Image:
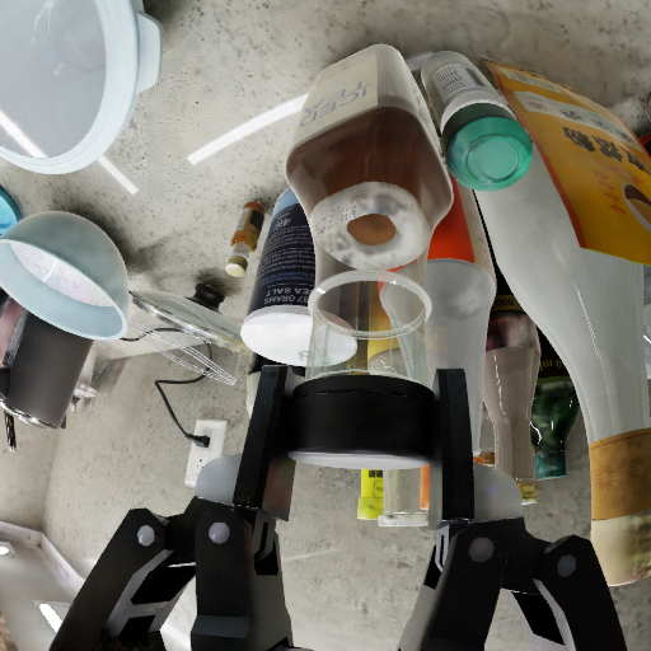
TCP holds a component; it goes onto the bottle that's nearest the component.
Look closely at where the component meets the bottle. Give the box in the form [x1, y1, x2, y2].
[270, 300, 500, 530]
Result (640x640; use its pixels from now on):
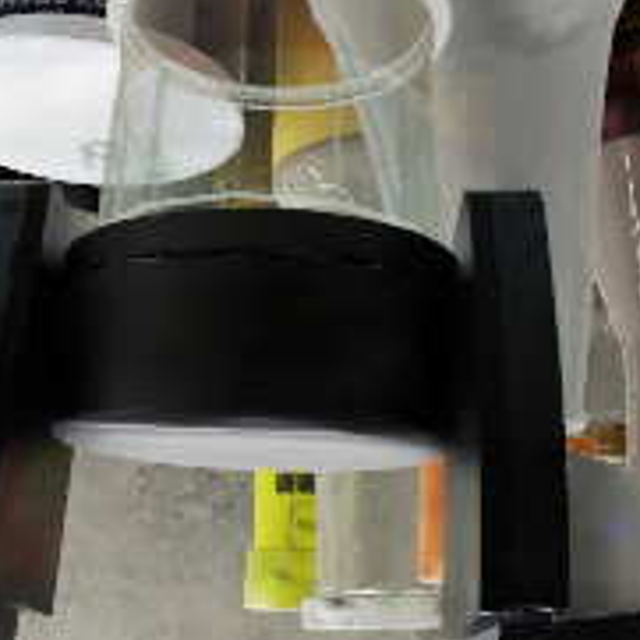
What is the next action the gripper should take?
It's lined up and straight, so push it straight on.
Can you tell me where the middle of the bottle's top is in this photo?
(264, 256)
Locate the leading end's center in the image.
(262, 273)
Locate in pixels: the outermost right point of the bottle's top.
(434, 263)
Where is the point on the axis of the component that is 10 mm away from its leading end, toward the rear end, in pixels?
(257, 371)
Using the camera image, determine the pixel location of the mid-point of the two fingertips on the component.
(262, 229)
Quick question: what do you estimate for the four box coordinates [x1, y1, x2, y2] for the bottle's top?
[97, 191, 437, 302]
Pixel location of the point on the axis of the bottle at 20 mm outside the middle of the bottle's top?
(251, 454)
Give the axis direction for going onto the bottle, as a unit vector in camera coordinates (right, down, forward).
[0.10, -0.87, 0.49]
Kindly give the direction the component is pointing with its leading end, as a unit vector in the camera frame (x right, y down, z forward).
[0.09, -0.87, 0.49]
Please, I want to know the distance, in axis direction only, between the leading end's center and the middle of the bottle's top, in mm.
1.8
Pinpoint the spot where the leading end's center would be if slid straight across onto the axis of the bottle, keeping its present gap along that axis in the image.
(263, 273)
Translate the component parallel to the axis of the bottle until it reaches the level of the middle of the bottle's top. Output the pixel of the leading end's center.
(263, 257)
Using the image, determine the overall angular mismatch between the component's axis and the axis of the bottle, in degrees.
1
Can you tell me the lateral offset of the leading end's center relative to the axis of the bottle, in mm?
0.2
